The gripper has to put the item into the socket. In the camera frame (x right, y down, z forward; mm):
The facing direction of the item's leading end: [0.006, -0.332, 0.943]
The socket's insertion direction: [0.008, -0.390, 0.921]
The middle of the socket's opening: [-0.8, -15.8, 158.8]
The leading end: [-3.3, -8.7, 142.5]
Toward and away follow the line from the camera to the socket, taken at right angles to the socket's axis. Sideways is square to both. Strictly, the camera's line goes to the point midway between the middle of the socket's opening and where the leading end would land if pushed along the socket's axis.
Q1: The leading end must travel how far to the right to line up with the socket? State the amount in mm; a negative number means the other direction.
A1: 2.3
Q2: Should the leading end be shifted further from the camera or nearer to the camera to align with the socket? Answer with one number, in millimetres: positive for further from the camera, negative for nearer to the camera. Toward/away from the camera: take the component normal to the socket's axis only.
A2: -0.4
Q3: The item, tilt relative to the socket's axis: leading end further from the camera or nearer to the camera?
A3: further
